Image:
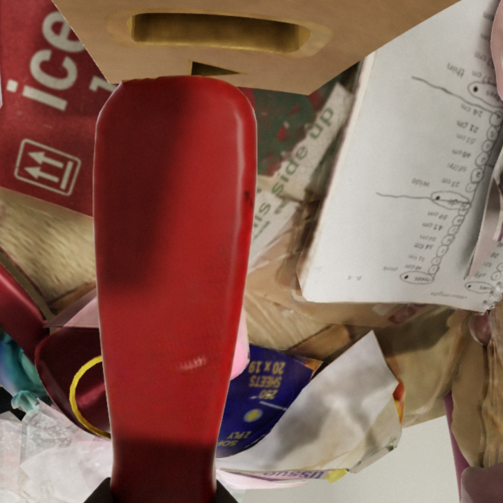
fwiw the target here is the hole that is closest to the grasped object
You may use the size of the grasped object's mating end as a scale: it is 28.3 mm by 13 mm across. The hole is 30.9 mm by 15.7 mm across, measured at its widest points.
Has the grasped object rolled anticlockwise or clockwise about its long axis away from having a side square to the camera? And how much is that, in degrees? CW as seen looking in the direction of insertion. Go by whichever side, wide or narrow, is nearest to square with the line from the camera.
9° anticlockwise
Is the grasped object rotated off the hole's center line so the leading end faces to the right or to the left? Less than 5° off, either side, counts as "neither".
neither
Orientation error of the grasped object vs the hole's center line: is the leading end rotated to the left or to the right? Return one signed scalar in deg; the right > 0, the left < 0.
1
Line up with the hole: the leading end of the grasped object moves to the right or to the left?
Right
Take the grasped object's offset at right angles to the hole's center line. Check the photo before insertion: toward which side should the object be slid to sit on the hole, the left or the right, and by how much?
The right, 7 mm
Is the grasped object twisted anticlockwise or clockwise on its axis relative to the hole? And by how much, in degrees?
9° anticlockwise
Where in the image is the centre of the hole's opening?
(218, 32)
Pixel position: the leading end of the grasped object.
(178, 78)
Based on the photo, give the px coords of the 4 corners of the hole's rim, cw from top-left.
(123, 13), (318, 28), (293, 55), (133, 45)
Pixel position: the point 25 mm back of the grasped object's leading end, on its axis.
(173, 214)
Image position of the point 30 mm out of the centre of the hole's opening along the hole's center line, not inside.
(214, 191)
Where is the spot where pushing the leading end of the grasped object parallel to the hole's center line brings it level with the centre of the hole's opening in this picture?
(179, 30)
